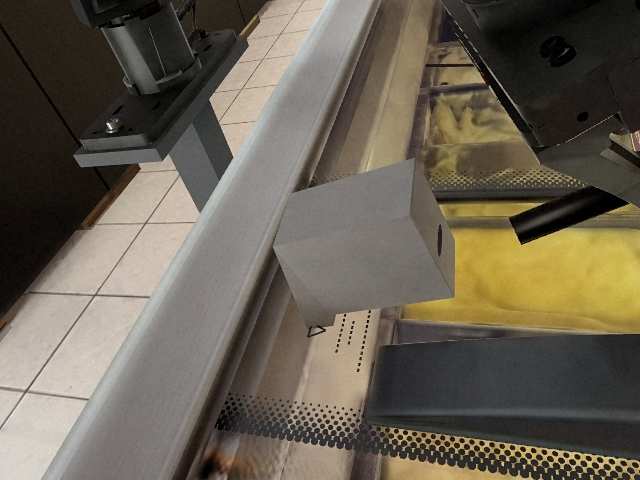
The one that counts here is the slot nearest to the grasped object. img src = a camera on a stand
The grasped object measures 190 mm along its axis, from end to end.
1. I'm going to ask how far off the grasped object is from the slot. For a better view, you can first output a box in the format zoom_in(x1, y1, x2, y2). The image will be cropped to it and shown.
zoom_in(400, 130, 640, 370)
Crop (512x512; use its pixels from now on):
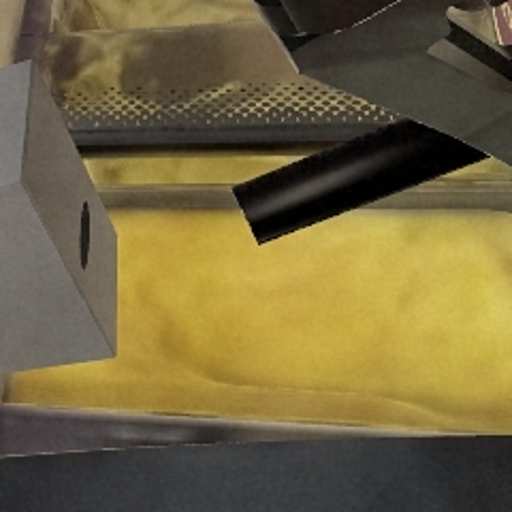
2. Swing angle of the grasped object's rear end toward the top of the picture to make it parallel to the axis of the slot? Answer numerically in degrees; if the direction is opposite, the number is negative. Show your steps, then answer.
Leading end at [244, 215]
30 mm back along its center line: [413, 149]
If it were straight, that would be at [427, 180]
The difference has a component of 32.8 px toward the top of the picture
At about 5.75 px/mm, that's 32.8 / 5.75 = 5.7 mm
Its rear end leans asin(5.7 / 30) = 11° that way, so its leading end points toward the bottom of the picture
Answer: -11
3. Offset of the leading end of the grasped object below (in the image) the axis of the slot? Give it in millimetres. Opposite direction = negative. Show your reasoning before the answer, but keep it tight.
Leading end at [244, 215], slot at [84, 234]
Gap along the axis ≈ 29.1 mm
Pushed straight in, it lands at [90, 245]
Its miss has a component of 11.6 px toward the bottom of the picture
Scale that way ≈ 5.07 px/mm
Offset = 11.6 / 5.07 = 2.3 mm
Answer: 2.3
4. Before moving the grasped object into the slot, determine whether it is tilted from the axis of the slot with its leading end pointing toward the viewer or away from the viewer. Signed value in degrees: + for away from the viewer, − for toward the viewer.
-8
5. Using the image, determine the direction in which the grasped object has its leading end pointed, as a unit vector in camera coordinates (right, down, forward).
[-0.87, 0.38, 0.32]
